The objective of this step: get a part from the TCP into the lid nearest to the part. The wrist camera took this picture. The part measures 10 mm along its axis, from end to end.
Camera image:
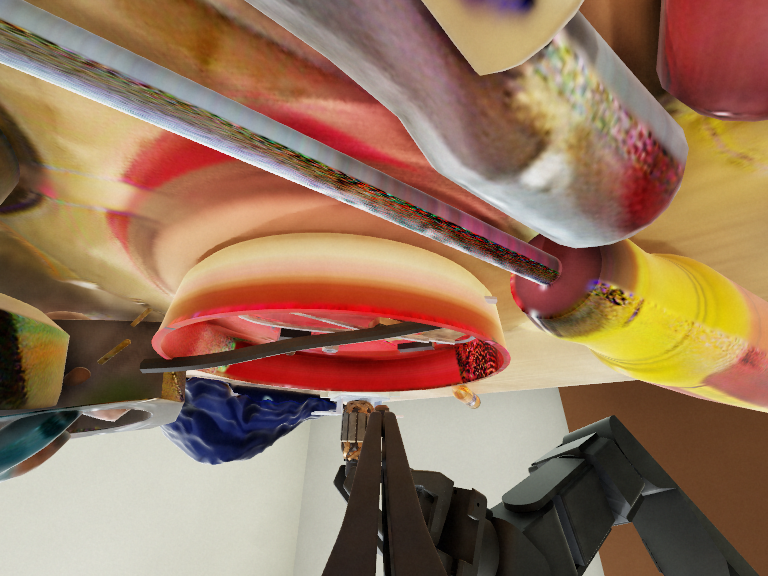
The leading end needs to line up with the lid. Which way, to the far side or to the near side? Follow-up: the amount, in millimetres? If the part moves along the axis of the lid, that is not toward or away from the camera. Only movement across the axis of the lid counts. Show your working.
Leading end at [381, 405], lid at [343, 369]
Gap along the axis ≈ 11.2 mm
Pushed straight in, it lands at [382, 373]
Its miss has a component of 2.5 px to the far side
Scale that way ≈ 0.56 px/mm
Offset = 2.5 / 0.56 = 4.5 mm
=> 4.5 mm to the near side

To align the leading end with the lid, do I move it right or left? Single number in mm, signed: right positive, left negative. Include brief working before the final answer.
Leading end at [381, 405], lid at [343, 369]
Gap along the axis ≈ 11.2 mm
Pushed straight in, it lands at [382, 373]
Its miss has a component of 39.3 px right
Scale that way ≈ 2.74 px/mm
Offset = 39.3 / 2.74 = 14.3 mm
=> -14.3

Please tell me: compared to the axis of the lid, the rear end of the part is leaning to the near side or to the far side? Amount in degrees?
4° to the near side
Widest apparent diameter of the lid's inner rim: 341 px
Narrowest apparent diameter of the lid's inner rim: 79 px
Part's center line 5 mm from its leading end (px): [381, 420]
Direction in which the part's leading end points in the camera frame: [0.02, -0.86, 0.52]
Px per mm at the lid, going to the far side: 0.6
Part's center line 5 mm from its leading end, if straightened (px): [381, 420]
